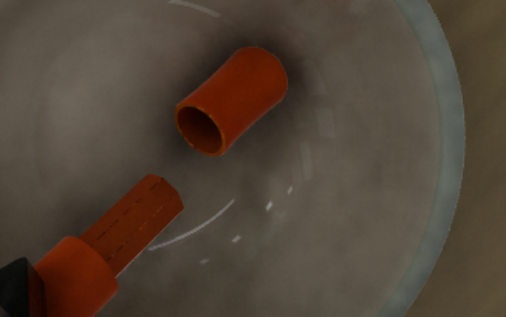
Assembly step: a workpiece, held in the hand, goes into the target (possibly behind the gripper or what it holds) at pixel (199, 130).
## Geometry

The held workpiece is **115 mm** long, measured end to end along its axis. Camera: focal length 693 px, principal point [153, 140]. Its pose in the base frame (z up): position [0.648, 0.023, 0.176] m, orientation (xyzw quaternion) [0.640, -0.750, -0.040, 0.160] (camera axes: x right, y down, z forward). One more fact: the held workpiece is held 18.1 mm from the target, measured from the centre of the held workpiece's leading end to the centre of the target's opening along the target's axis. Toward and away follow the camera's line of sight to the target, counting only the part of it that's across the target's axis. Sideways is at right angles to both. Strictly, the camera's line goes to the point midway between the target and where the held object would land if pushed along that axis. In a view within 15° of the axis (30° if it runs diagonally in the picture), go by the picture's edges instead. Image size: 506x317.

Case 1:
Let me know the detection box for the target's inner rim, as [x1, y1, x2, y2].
[177, 106, 222, 153]

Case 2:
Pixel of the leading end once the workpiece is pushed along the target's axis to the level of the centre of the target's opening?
[206, 153]

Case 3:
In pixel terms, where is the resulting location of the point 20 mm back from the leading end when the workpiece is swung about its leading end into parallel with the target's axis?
[109, 245]

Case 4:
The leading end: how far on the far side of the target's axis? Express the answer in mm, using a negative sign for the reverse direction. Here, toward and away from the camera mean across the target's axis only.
5

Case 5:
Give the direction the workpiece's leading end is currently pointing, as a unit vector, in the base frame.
[0.31, -0.80, -0.51]

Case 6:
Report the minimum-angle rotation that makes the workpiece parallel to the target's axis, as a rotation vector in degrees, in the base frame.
[-1, 0, 0]

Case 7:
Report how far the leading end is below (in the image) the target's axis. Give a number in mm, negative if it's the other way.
6
